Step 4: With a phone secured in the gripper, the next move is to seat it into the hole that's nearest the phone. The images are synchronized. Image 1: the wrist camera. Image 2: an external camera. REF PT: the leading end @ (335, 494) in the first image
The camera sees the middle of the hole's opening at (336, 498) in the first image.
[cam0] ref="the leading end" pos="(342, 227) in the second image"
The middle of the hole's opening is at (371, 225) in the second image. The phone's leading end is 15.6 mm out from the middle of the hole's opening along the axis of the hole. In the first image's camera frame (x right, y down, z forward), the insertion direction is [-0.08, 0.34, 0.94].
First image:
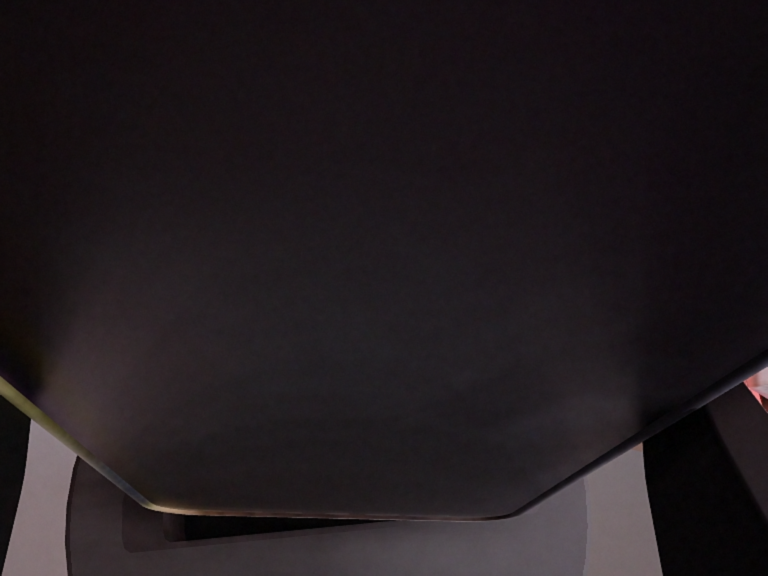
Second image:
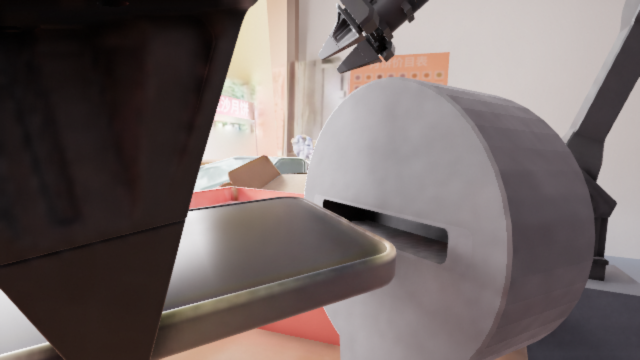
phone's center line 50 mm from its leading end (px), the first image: (343, 438)
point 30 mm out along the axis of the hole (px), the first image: (339, 487)
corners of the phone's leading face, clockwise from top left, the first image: (184, 466), (483, 475), (486, 522), (177, 515)
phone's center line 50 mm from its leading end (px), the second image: (221, 252)
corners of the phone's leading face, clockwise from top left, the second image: (304, 196), (399, 243), (397, 272), (304, 216)
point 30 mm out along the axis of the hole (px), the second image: (311, 230)
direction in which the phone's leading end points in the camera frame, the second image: [0.86, -0.10, 0.50]
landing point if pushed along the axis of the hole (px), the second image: (372, 225)
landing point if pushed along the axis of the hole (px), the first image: (333, 499)
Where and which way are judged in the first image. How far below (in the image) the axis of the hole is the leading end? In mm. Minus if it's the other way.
+0.3
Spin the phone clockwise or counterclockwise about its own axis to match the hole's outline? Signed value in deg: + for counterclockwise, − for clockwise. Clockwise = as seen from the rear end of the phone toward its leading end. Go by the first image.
+7
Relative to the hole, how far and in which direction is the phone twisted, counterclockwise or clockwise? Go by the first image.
It's twisted 7° clockwise.
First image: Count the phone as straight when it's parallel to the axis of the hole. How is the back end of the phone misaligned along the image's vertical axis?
Tilted up
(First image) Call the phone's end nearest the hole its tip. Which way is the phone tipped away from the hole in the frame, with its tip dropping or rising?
dropping
